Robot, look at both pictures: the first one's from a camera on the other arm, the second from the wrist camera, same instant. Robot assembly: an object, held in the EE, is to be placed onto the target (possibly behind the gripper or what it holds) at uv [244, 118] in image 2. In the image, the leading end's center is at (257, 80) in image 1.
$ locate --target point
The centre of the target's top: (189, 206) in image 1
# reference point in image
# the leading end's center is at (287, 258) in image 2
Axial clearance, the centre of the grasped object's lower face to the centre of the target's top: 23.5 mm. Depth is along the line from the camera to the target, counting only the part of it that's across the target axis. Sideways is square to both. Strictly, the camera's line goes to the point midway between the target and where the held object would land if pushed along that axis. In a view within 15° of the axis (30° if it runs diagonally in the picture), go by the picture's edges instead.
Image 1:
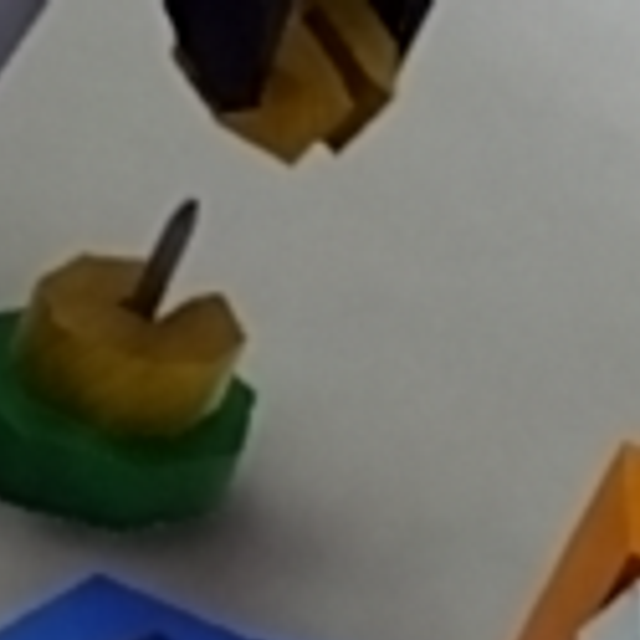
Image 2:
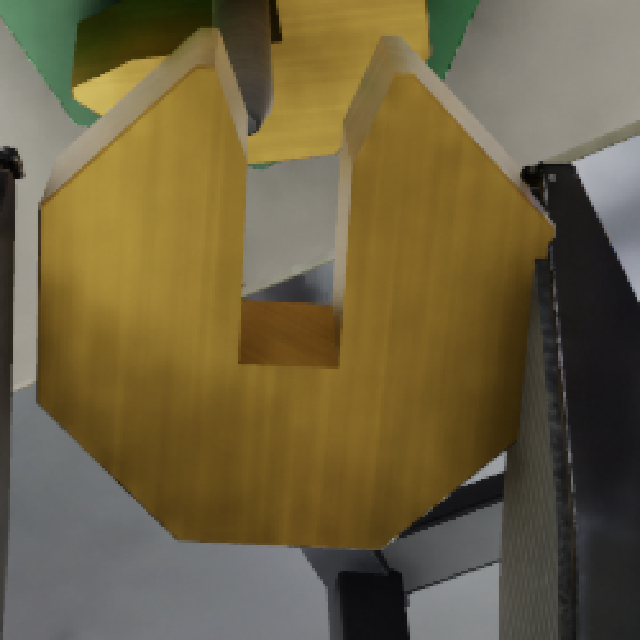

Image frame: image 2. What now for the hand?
Swing the object's back end 19° away from the camera, pivoting on its leading end. Shift the object 3 mm left and 3 mm away from the camera. Then push it straight on.
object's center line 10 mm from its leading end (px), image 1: (302, 33)
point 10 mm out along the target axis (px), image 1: (216, 148)
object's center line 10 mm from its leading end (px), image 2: (290, 303)
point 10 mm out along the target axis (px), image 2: (246, 184)
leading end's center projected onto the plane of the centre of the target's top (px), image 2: (277, 92)
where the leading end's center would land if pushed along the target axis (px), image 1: (191, 216)
